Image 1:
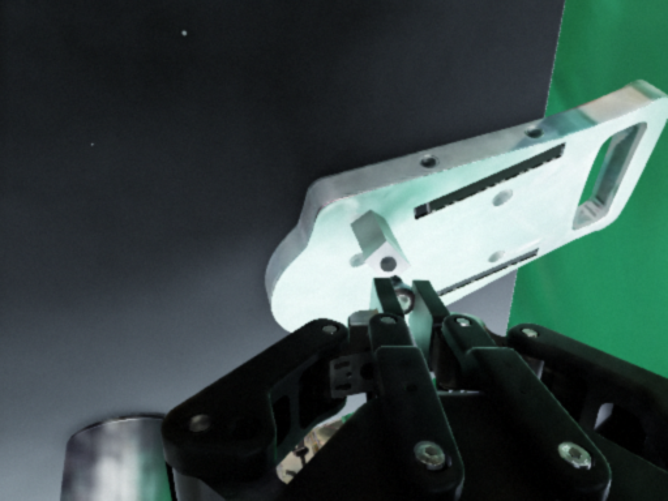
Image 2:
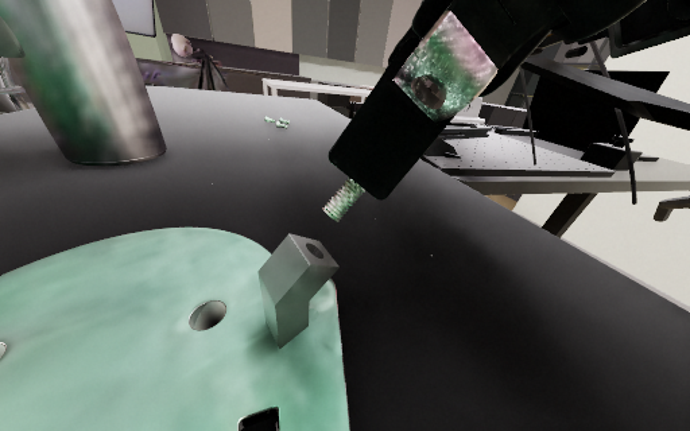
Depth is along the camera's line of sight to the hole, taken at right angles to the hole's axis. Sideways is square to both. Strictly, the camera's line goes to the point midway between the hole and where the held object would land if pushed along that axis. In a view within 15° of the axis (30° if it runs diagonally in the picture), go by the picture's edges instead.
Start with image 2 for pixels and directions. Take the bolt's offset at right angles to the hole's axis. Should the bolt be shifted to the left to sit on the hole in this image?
No
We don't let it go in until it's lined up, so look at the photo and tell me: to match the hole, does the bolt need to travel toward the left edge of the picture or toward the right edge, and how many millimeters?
Toward the right edge, 4.1 mm
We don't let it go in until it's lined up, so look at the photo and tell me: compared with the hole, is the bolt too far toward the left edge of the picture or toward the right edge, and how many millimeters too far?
Toward the left edge, 4.1 mm
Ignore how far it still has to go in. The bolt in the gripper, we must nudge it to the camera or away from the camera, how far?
Away from the camera, 2.3 mm.
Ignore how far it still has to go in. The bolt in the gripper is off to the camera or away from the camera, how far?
To the camera, 2.3 mm.
